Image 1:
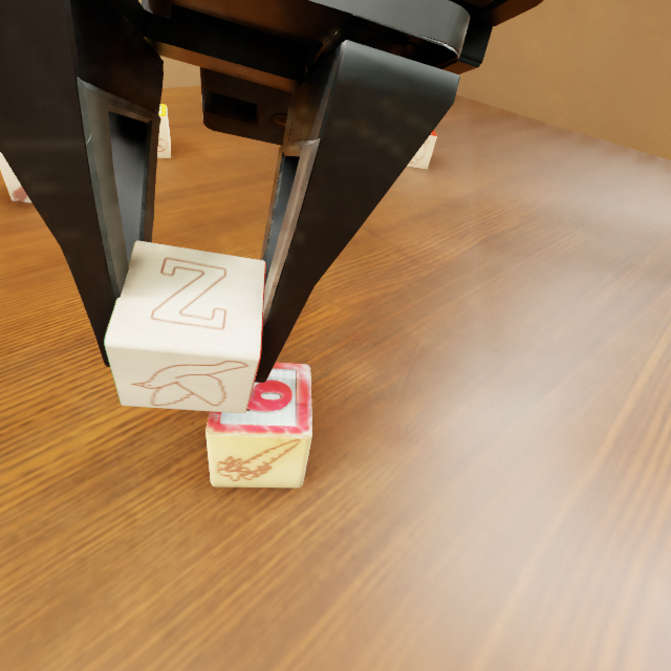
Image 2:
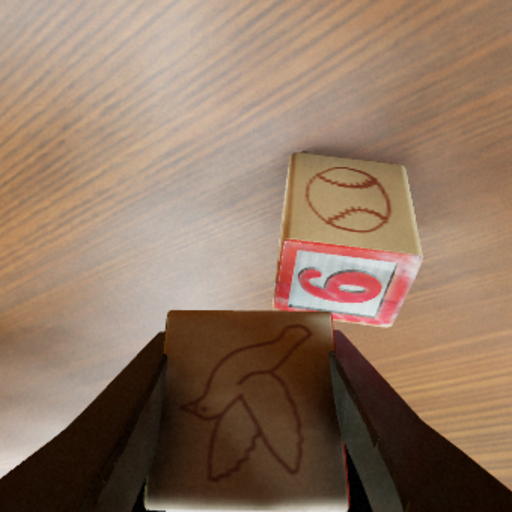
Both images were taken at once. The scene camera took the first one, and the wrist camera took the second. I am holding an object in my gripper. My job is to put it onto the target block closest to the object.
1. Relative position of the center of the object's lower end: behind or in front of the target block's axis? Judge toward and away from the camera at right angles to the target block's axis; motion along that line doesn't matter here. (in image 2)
in front

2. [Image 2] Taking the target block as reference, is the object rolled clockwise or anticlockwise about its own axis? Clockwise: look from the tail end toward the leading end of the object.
anticlockwise

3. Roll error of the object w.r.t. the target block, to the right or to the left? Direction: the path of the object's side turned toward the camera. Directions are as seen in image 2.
left

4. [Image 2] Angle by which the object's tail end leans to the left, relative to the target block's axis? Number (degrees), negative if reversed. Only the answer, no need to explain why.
-6

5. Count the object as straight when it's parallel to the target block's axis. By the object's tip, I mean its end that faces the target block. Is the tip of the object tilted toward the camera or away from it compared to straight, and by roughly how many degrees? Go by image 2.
Toward the camera, 13°

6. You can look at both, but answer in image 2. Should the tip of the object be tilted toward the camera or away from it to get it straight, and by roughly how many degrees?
Away from the camera, 13°

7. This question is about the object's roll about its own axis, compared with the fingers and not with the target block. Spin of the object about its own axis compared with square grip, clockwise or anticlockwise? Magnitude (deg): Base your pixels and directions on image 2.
0°

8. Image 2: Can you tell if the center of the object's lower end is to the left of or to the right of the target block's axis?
left

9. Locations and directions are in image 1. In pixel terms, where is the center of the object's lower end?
[193, 362]

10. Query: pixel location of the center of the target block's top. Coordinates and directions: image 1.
[262, 395]

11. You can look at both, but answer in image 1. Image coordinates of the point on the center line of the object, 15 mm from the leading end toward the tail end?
[194, 331]

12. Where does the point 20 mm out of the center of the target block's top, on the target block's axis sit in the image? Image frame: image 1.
[265, 348]

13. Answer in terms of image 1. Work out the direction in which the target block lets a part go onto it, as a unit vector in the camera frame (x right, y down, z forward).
[-0.15, 0.74, 0.66]

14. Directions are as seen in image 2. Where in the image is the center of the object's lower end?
[250, 331]

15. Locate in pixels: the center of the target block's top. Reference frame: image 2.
[341, 287]

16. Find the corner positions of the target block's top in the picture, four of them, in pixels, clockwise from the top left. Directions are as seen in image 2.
[281, 238], [426, 256], [392, 329], [271, 313]

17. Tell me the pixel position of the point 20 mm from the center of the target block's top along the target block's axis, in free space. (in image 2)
[343, 376]

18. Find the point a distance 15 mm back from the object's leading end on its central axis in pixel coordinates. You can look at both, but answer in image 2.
[249, 412]

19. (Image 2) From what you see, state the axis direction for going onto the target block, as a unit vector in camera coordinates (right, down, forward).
[0.12, -0.64, 0.76]

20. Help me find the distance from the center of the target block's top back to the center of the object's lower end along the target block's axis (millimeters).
13

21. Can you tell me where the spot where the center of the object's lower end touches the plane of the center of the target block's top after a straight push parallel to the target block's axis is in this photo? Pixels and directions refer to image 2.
[257, 278]

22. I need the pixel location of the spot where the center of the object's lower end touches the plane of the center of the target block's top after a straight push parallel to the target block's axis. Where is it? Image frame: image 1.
[196, 393]

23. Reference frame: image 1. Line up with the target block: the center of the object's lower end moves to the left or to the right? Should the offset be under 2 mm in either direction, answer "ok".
right

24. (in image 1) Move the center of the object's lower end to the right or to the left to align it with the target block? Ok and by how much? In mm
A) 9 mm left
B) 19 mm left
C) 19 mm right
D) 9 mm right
C
